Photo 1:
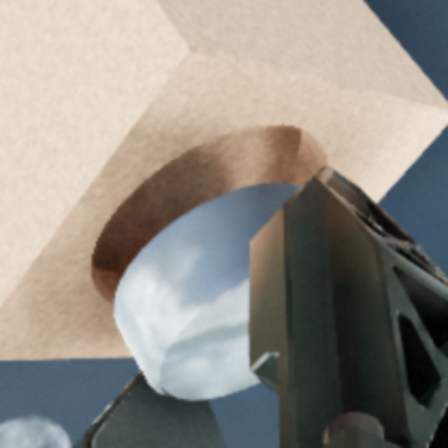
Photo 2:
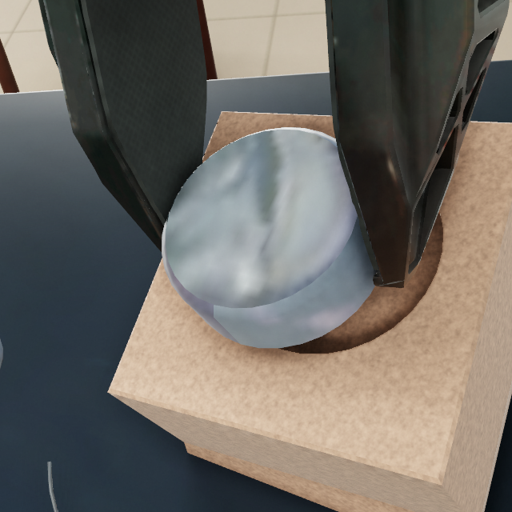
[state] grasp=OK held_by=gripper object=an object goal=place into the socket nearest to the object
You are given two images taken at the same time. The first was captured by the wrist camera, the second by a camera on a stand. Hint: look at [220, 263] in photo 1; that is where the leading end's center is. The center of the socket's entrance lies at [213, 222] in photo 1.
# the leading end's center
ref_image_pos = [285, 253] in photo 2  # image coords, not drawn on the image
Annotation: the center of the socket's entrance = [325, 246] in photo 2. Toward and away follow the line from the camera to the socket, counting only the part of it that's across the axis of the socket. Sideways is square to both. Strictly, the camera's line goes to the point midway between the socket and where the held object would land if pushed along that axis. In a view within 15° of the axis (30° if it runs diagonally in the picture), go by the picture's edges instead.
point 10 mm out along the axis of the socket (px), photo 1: [245, 272]
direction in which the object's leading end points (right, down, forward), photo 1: [-0.48, -0.74, 0.48]
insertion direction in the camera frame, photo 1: [-0.49, -0.73, 0.47]
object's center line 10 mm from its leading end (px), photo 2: [265, 224]
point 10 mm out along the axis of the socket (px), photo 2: [307, 218]
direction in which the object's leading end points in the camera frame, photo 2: [0.43, 0.49, 0.76]
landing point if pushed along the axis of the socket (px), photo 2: [291, 261]
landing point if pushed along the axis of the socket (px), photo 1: [210, 247]
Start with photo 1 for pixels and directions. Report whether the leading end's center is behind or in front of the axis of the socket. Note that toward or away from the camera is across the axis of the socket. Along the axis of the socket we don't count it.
behind
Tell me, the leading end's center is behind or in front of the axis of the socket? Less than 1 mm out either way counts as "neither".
behind
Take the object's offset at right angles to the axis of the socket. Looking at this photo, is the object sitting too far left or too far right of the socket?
It's sitting too far left.
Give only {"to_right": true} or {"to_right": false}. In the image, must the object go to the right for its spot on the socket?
{"to_right": true}
